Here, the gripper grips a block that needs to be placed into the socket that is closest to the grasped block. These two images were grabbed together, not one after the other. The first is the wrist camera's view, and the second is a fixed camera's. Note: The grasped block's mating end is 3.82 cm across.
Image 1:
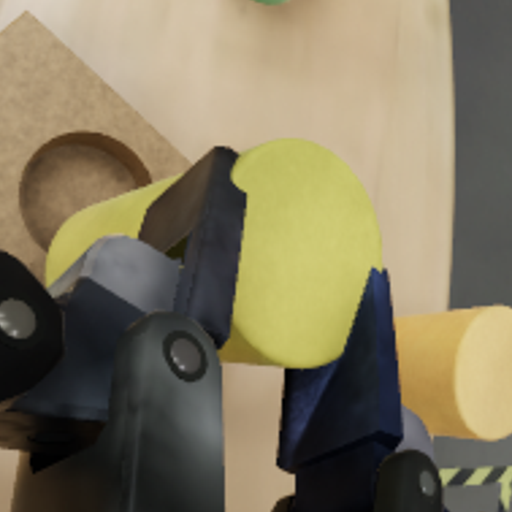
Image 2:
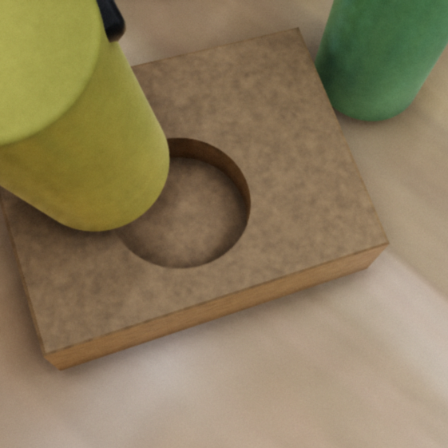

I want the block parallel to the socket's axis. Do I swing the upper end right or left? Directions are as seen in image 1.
Left
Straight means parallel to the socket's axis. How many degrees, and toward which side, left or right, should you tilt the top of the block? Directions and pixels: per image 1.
11 degrees, left
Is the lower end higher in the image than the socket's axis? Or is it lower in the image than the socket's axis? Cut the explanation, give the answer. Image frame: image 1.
Lower
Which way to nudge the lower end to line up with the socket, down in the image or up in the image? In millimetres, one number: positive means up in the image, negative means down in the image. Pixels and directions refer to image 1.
22.3
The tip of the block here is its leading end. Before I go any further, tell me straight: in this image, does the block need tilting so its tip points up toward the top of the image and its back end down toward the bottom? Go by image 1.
No
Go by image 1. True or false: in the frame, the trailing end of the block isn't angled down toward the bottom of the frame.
False
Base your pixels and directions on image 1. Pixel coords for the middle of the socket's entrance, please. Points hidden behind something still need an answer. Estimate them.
(88, 198)
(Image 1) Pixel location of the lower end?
(112, 275)
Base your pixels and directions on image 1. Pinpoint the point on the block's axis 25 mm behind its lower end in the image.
(160, 271)
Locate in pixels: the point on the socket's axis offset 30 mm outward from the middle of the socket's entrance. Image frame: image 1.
(116, 170)
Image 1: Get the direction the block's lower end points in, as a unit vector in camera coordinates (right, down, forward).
[-0.48, 0.19, 0.85]
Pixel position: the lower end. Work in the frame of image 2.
(98, 162)
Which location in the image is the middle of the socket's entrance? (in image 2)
(180, 201)
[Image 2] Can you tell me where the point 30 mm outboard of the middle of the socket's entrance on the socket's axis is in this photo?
(180, 155)
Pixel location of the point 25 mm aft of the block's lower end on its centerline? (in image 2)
(70, 132)
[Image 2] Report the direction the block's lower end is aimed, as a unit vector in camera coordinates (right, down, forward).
[-0.01, 0.15, 0.99]
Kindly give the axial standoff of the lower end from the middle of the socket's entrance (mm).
8.2
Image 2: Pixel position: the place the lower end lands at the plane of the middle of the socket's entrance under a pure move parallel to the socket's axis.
(102, 175)
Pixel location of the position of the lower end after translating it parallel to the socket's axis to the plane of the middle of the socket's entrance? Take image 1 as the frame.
(105, 278)
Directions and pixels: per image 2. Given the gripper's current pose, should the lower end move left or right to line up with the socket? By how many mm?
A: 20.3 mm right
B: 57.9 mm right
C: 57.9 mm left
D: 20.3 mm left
A
